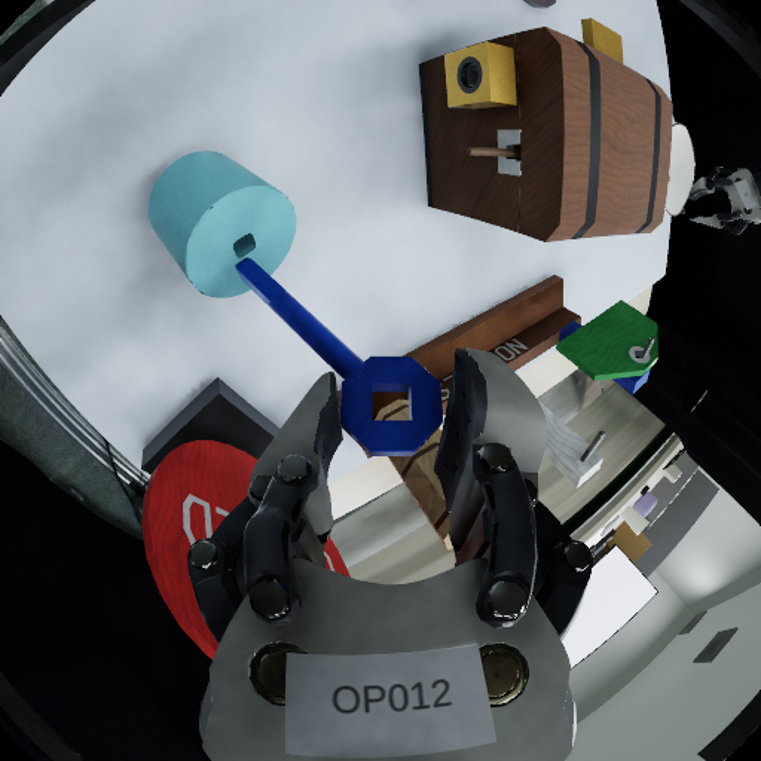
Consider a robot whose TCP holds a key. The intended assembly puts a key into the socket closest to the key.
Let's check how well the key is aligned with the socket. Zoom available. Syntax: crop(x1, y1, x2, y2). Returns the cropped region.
crop(170, 210, 320, 360)
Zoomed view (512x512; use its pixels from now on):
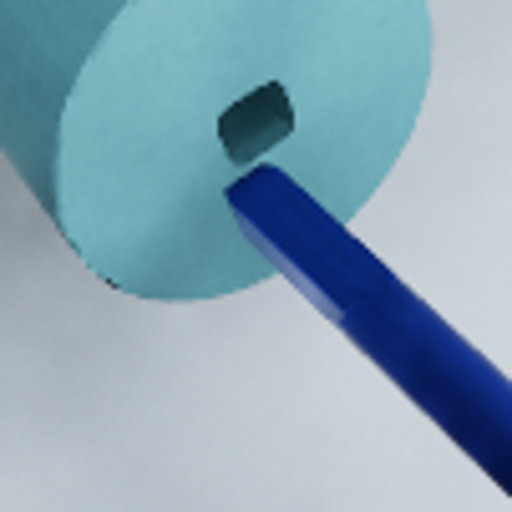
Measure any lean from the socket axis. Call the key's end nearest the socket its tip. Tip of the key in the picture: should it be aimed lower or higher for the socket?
higher
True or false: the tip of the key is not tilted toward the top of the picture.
True
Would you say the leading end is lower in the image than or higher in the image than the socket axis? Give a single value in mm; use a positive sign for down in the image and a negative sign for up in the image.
7.1
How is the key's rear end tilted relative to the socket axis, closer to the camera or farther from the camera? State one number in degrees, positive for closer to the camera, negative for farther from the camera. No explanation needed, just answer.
-1
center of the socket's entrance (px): (256, 123)
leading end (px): (248, 190)
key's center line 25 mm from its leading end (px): (353, 290)
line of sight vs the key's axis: 46°
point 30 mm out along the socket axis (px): (374, 237)
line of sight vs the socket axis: 43°
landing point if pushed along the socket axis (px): (218, 159)
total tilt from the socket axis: 2°
